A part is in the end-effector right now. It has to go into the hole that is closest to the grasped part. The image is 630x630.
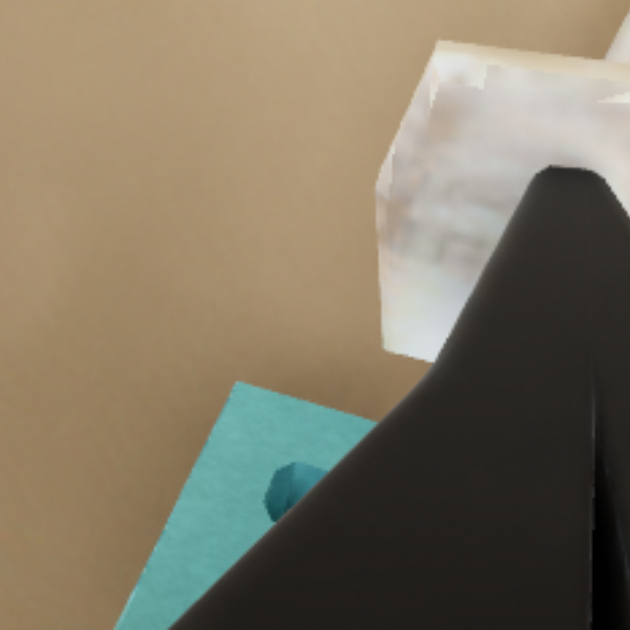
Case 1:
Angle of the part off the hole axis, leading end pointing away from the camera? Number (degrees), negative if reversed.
2.9
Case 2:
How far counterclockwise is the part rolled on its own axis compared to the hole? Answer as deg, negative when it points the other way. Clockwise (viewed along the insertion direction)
3.6
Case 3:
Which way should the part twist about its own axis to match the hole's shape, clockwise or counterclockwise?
clockwise
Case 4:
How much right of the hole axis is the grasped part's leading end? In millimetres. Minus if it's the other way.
3
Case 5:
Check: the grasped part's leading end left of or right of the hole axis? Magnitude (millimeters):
right, 3 mm
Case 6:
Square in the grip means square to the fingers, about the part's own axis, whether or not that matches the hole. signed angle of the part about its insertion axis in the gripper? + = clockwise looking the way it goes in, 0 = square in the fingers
+2.9°
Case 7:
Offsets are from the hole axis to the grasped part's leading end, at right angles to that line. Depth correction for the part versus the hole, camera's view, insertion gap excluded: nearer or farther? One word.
farther
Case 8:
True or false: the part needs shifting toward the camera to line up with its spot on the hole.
False
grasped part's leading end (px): [469, 360]
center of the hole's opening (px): [390, 522]
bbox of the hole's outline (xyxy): [256, 456, 519, 592]
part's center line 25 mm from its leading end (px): [548, 77]
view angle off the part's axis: 50.6 degrees
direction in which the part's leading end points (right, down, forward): [-0.20, 0.88, 0.44]
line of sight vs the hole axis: 47.3 degrees
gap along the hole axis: 27 mm
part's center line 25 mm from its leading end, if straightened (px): [548, 69]
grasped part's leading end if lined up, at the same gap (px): [454, 273]
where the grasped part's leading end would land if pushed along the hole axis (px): [399, 620]
